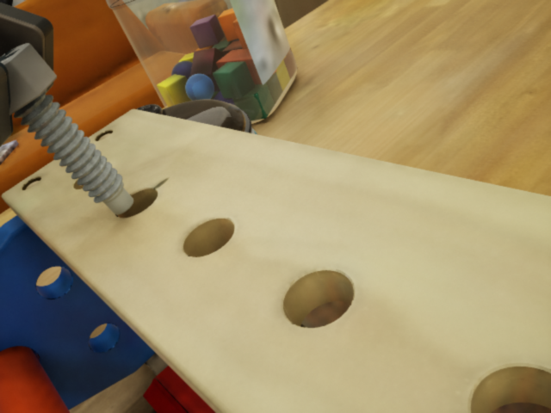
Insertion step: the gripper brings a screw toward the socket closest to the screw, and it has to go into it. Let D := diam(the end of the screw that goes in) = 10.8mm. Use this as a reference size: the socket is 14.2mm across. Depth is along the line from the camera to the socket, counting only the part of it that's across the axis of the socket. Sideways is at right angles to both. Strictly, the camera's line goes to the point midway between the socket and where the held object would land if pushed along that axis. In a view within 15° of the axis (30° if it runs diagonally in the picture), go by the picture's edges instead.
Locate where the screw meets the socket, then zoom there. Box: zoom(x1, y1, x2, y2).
zoom(20, 80, 220, 280)
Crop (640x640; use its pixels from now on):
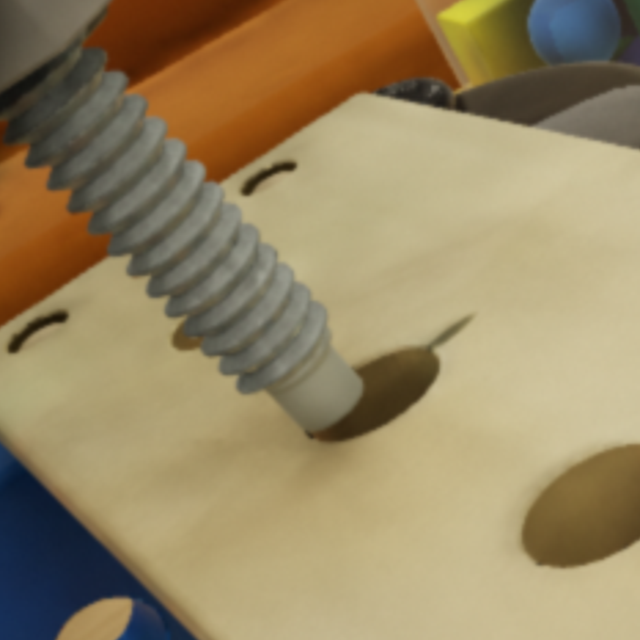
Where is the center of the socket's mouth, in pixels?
(373, 392)
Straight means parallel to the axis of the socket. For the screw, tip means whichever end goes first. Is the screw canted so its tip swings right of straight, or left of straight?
Right
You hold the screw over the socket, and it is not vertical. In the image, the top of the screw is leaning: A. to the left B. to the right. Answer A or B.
A
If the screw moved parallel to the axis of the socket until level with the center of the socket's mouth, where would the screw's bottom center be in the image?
(345, 423)
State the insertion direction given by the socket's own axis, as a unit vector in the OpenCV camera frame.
[0.34, 0.76, 0.56]
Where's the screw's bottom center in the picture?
(334, 407)
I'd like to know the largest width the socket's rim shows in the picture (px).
148 px
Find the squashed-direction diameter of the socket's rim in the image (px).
63 px
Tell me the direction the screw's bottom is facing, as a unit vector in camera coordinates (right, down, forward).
[0.44, 0.69, 0.57]
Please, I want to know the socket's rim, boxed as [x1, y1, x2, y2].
[307, 346, 438, 440]
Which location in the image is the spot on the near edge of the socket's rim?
(392, 419)
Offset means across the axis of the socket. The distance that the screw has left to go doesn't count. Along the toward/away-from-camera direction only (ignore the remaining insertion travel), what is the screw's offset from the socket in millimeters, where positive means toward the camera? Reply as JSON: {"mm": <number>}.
{"mm": 3}
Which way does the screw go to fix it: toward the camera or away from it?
Away from the camera, 3 mm.
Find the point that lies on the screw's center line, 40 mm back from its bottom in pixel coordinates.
(28, 67)
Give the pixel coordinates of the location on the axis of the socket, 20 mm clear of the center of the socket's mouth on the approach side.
(263, 226)
